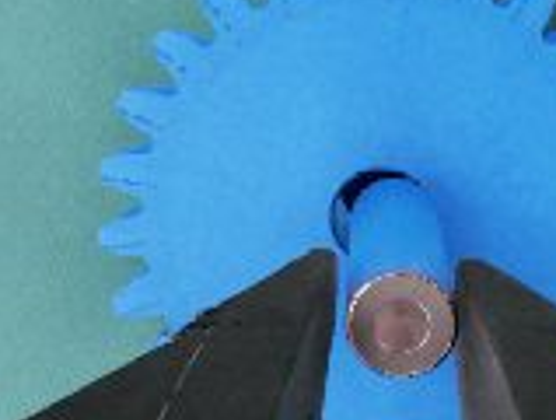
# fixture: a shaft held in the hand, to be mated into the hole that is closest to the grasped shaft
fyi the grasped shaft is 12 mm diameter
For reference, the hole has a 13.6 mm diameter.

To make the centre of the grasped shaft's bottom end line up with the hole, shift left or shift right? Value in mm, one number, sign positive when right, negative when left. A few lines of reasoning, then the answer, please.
Leading end at (393, 220), hole at (381, 218)
Gap along the axis ≈ 3.6 mm
Pushed straight in, it lands at (393, 217)
Its miss has a component of 11.8 px right
Scale that way ≈ 7.03 px/mm
Offset = 11.8 / 7.03 = 1.7 mm
Answer: -1.7

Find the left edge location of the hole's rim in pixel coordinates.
(333, 218)

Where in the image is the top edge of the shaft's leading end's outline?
(393, 177)

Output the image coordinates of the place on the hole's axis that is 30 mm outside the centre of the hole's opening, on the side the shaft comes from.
(384, 247)

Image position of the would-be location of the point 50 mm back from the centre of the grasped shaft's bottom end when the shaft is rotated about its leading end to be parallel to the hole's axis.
(403, 278)
